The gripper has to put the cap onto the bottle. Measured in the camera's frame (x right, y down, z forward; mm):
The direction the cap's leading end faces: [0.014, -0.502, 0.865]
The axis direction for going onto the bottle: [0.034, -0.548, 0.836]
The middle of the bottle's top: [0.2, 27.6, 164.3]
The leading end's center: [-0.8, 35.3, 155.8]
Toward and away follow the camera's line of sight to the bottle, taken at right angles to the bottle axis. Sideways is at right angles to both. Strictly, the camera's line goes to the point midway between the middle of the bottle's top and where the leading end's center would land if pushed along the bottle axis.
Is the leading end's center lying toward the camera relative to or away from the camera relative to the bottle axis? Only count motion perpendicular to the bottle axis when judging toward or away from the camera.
away

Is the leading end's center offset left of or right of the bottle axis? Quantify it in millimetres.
left, 1 mm

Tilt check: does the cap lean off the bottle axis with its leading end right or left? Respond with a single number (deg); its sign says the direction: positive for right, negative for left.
-1

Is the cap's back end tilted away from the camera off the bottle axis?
no
